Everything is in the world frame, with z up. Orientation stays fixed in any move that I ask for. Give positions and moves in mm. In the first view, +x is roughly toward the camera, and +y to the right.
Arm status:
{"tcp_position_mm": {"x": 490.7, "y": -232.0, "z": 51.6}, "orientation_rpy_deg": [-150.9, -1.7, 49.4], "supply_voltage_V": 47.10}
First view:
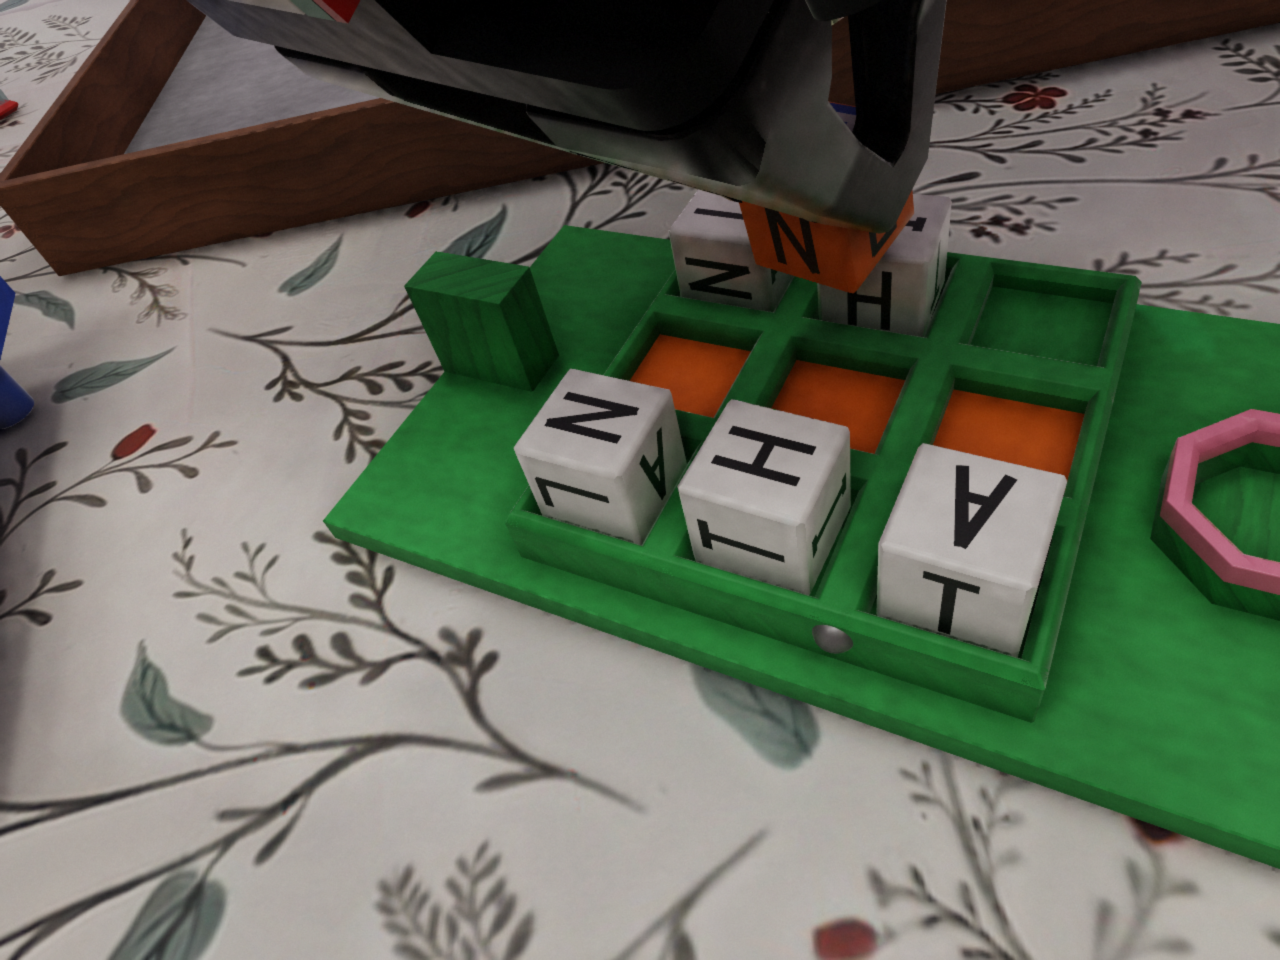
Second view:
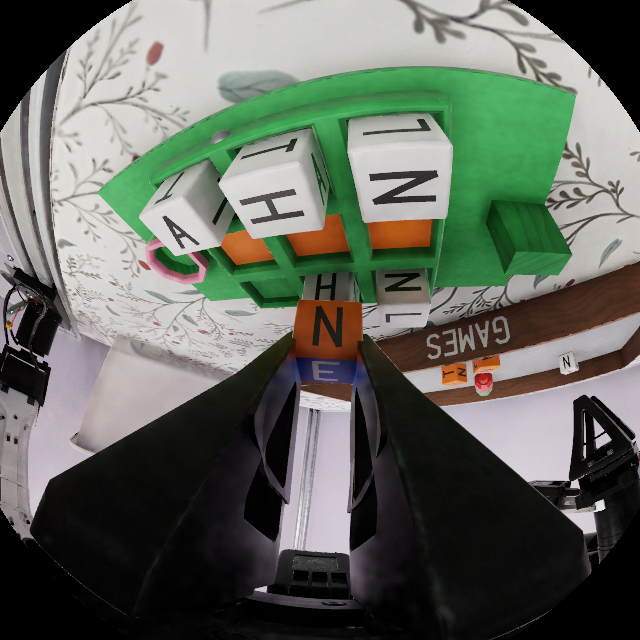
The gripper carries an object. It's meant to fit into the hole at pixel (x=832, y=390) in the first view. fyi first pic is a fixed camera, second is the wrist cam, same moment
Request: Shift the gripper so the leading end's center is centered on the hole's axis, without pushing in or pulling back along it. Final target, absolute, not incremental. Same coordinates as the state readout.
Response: {"x": 504.5, "y": -234.7, "z": 51.6}
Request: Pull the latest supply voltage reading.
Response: 47.10 V
